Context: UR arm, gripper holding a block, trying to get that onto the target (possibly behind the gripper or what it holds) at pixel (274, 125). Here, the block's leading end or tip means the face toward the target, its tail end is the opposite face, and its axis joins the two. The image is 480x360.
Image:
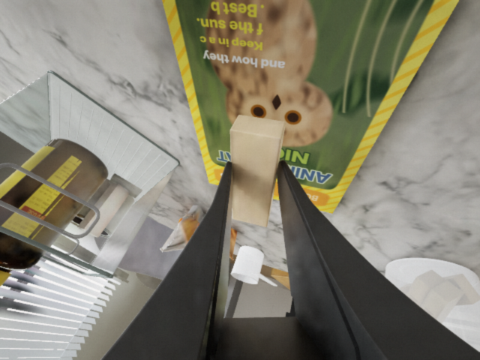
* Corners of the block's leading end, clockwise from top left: x=238, y=113, x=286, y=121, x=271, y=210, x=238, y=203
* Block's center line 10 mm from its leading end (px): x=253, y=181
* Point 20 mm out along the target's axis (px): x=267, y=145
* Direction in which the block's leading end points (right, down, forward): [0.27, -0.68, 0.68]
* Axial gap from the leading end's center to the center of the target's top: 37.0 mm
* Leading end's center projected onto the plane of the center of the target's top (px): x=271, y=131
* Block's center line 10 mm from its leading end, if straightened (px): x=253, y=182
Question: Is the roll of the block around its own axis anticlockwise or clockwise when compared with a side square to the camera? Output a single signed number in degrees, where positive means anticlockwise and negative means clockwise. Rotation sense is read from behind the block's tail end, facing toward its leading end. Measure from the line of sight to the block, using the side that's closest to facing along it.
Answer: 10
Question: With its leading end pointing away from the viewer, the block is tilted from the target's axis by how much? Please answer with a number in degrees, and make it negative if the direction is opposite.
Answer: 9
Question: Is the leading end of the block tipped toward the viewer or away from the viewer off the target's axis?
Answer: Away
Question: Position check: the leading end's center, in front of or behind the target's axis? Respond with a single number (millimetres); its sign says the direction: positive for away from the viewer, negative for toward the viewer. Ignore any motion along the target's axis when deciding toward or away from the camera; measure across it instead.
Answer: 5.8
